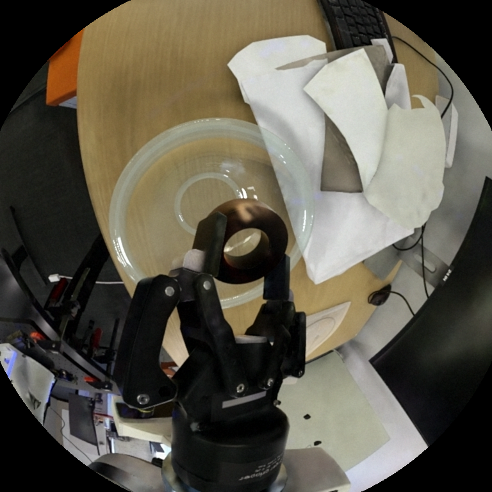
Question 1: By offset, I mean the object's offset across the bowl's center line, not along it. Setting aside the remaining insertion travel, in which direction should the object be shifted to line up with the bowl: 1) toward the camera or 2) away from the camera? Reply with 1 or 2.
1
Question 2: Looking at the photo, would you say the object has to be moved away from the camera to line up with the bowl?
No
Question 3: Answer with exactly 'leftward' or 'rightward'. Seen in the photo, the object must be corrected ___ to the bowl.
leftward
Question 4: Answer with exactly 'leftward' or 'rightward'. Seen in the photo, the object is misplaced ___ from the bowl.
rightward
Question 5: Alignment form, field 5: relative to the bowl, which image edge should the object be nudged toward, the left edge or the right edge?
Left edge
